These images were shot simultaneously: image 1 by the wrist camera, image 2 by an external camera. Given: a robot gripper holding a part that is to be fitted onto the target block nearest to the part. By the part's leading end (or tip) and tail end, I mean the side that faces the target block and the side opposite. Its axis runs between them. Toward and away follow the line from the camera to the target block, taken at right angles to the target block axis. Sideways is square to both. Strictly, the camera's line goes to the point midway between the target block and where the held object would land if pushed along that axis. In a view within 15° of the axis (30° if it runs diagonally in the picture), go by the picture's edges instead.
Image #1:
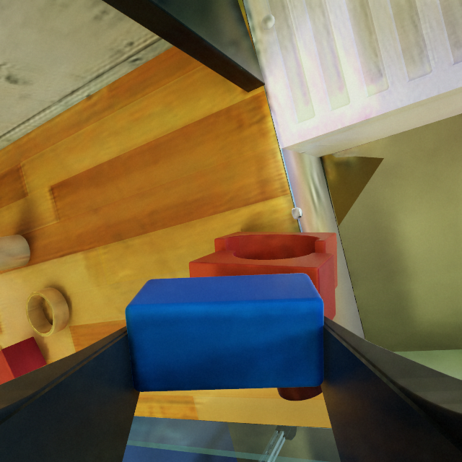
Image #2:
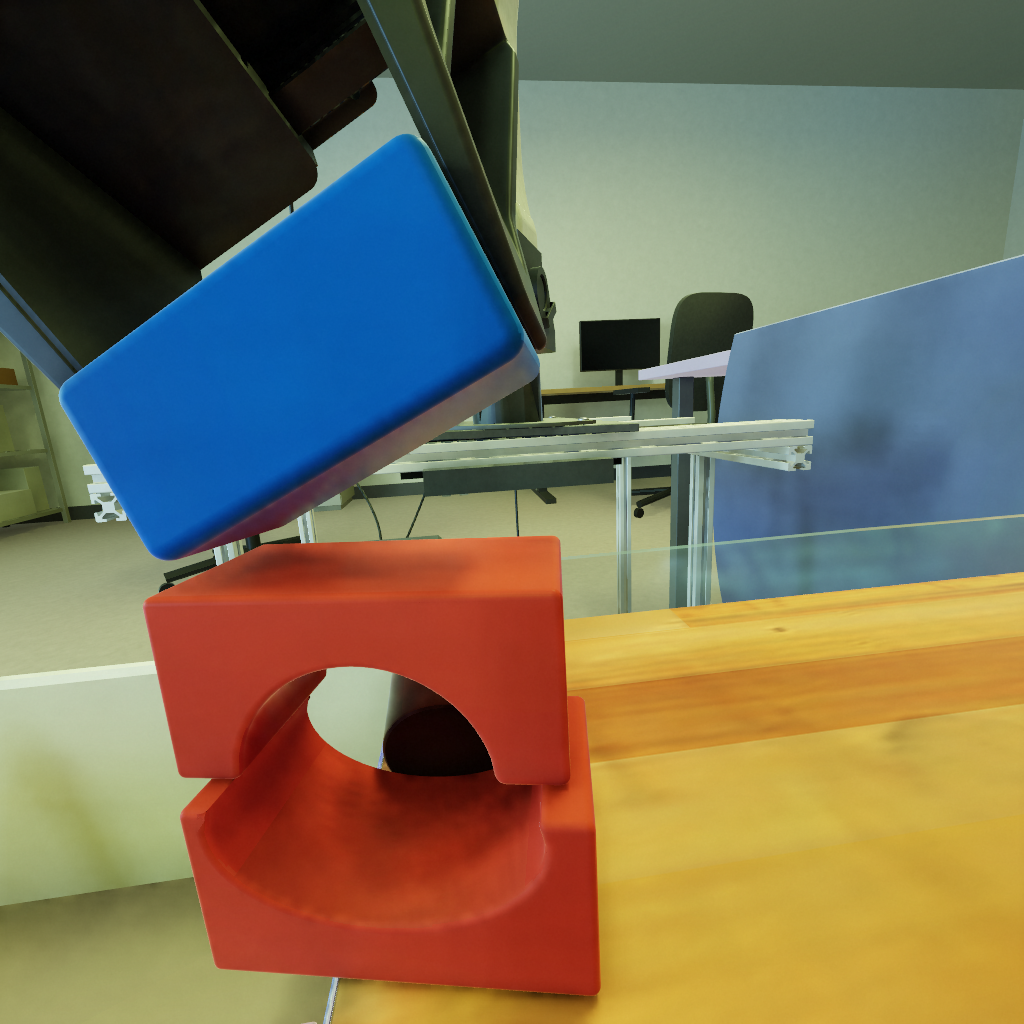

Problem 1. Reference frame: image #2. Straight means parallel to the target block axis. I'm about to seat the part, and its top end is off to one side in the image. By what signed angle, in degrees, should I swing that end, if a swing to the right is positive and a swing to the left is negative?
22°
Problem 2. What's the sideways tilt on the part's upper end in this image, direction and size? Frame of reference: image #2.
Left, 22°
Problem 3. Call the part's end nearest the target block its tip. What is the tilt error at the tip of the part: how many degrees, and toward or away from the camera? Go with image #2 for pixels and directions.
14° toward the camera
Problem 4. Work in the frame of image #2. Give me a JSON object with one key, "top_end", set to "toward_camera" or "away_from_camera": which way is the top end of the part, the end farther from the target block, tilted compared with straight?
{"top_end": "away_from_camera"}
